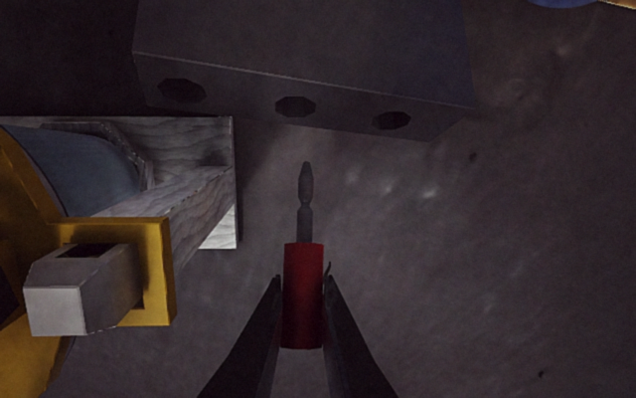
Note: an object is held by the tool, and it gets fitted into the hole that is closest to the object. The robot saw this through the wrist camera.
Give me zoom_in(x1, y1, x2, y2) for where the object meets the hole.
zoom_in(160, 70, 430, 340)
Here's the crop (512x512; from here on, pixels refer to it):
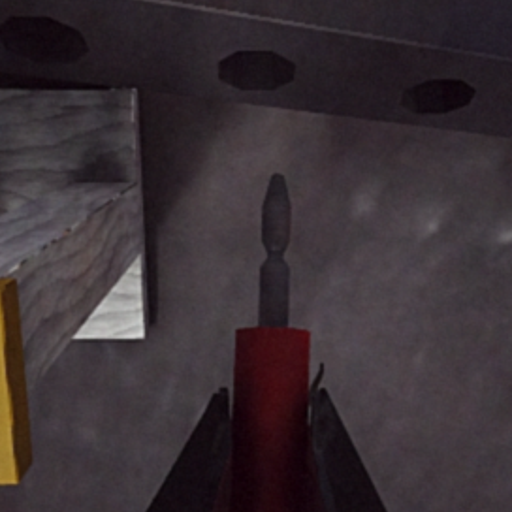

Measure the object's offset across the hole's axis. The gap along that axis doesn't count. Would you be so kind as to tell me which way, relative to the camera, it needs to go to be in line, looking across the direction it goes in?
Toward the camera

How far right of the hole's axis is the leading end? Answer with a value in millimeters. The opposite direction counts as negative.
+4.4
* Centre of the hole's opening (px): [256, 71]
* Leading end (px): [277, 175]
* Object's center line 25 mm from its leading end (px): [274, 294]
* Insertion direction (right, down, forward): [-0.01, -0.96, 0.27]
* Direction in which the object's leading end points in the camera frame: [0.02, -0.97, 0.26]
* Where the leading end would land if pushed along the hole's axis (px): [277, 97]
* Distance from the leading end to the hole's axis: 11.2 mm
